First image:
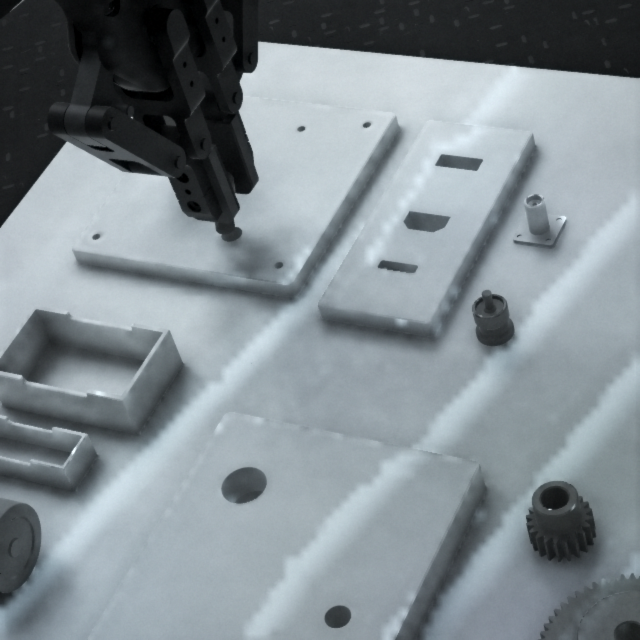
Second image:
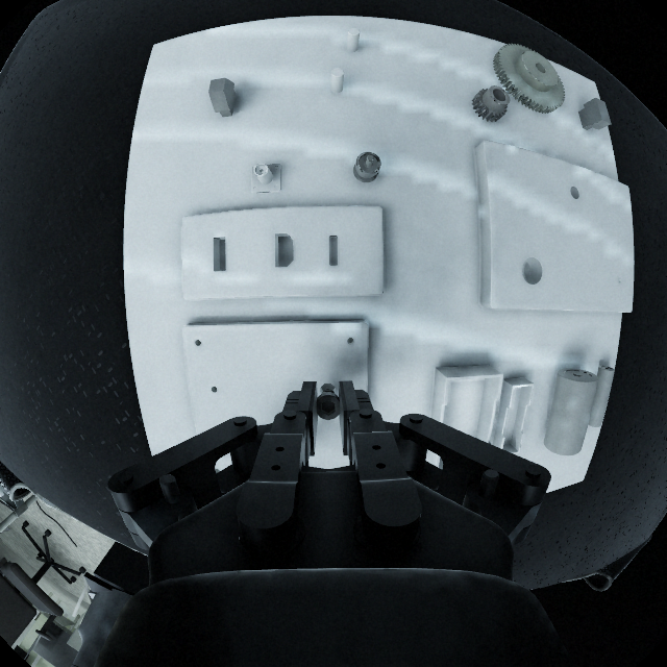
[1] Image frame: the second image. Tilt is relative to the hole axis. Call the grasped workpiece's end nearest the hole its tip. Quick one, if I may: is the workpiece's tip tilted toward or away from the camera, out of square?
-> Away
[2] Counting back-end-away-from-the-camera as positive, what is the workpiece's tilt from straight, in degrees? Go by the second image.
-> -9.8 degrees
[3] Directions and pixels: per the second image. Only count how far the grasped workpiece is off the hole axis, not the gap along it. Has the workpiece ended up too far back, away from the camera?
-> Yes
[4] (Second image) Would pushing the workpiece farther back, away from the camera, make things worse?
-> Yes
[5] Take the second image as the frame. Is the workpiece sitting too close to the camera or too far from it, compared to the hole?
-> Too far
